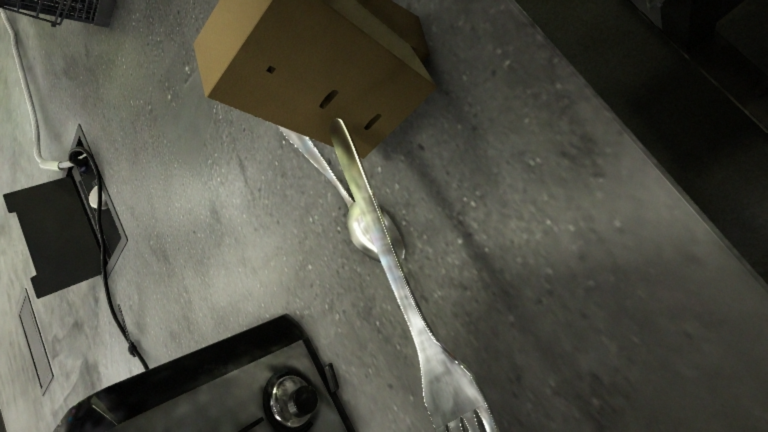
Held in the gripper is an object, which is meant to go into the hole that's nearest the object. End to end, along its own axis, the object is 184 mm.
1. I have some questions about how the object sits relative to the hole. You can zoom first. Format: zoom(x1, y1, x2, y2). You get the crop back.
zoom(270, 50, 400, 180)
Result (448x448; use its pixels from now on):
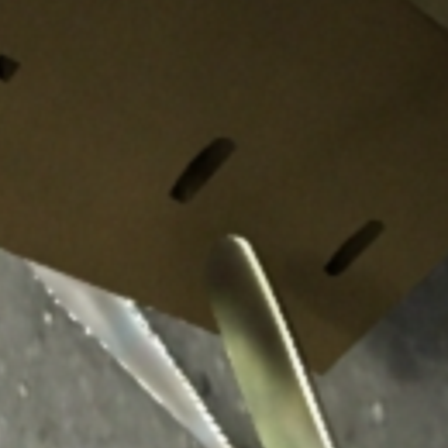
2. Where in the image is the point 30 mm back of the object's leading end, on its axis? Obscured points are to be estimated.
(274, 376)
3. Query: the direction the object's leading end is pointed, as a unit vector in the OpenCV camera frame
[-0.33, -0.74, 0.58]
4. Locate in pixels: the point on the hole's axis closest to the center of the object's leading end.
(217, 205)
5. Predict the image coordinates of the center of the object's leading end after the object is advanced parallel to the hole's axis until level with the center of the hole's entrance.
(202, 210)
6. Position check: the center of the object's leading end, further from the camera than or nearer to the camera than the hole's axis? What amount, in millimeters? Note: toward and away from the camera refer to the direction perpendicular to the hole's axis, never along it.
further, 8 mm
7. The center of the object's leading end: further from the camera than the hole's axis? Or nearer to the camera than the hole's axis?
further
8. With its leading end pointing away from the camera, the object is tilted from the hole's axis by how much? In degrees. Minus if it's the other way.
7
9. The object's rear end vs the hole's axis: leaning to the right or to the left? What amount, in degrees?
0°
